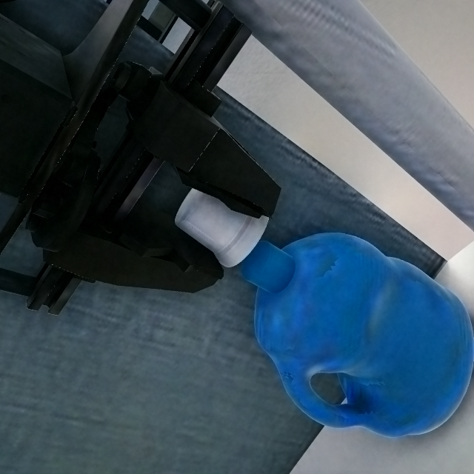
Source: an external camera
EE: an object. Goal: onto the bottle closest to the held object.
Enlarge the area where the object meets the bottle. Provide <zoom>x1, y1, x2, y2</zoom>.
<zoom>150, 170, 300, 320</zoom>
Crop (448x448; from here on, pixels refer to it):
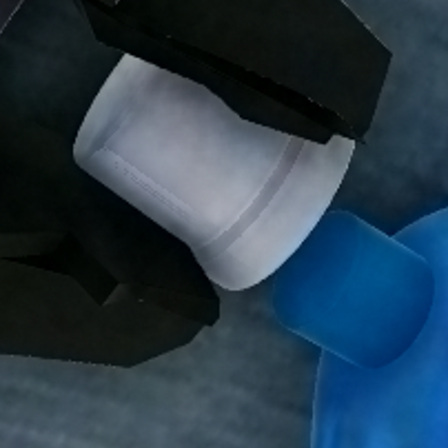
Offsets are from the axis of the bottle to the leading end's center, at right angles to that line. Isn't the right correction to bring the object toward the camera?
Yes
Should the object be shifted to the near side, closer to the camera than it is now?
Yes
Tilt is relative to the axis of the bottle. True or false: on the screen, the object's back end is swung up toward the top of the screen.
True
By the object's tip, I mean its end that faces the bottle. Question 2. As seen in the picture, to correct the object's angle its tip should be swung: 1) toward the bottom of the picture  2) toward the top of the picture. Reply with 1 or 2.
2
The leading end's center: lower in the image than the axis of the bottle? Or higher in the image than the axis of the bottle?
Higher
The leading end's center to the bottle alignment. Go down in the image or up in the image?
Down
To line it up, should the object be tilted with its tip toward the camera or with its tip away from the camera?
Tilt it 9° with its tip away from the camera.
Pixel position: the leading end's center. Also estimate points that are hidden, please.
[287, 197]
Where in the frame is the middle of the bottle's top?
[313, 267]
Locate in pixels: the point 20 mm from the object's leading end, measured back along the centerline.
[147, 102]
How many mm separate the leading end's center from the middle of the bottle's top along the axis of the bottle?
6.8 mm
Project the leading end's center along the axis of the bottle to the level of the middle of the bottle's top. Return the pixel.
[330, 223]
